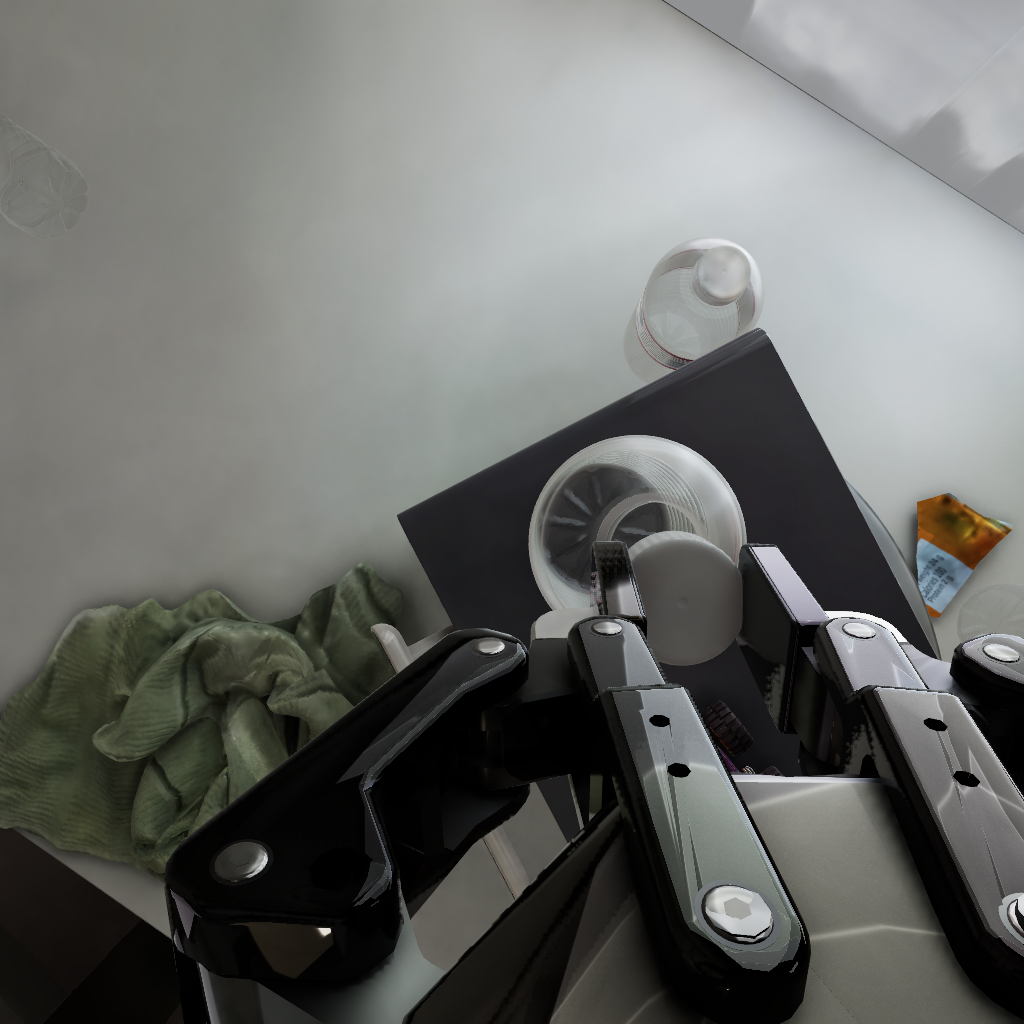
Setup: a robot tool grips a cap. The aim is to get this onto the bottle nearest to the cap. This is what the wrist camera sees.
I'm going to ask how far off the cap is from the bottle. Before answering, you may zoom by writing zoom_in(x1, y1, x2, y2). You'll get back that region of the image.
zoom_in(500, 420, 820, 740)
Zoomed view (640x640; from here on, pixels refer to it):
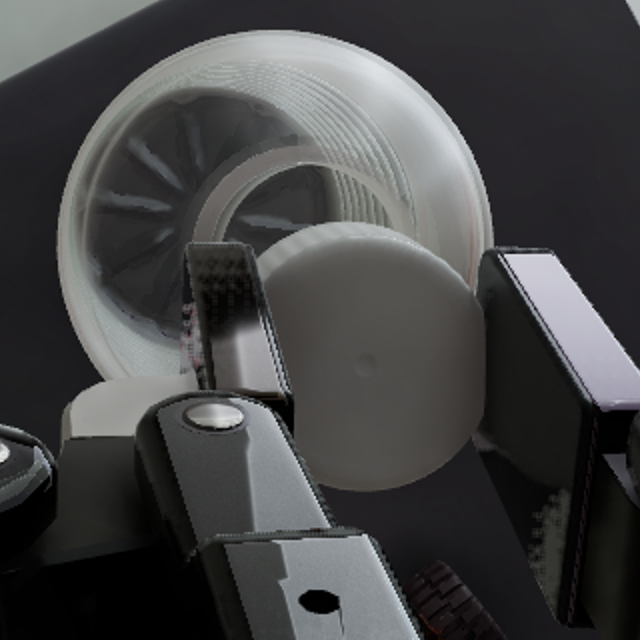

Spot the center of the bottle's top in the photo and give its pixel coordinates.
(305, 257)

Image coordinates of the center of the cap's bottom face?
(345, 345)

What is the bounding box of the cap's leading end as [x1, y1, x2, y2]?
[222, 222, 470, 467]

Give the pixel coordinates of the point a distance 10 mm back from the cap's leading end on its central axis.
(361, 360)

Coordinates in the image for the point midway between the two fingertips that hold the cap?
(357, 327)

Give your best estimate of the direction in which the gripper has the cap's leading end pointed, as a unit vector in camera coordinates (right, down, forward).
[0.05, -0.06, 1.00]

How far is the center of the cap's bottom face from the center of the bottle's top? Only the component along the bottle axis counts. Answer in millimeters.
Can't tell exactly from nearly end-on: probably 19 to 40 mm. A look from the side would help.

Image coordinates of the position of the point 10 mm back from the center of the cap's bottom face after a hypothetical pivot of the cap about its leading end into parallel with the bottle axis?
(361, 356)

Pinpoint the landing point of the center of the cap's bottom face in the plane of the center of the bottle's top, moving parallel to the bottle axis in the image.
(312, 321)

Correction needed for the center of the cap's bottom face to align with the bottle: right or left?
left

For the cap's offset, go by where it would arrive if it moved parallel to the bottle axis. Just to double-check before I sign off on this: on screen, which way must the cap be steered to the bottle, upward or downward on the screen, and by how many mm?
Upward, 8.1 mm

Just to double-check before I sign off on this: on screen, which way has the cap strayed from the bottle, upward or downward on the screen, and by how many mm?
Downward, 8.1 mm

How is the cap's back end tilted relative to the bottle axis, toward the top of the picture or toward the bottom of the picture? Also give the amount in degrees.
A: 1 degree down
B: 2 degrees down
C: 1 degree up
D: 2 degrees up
B
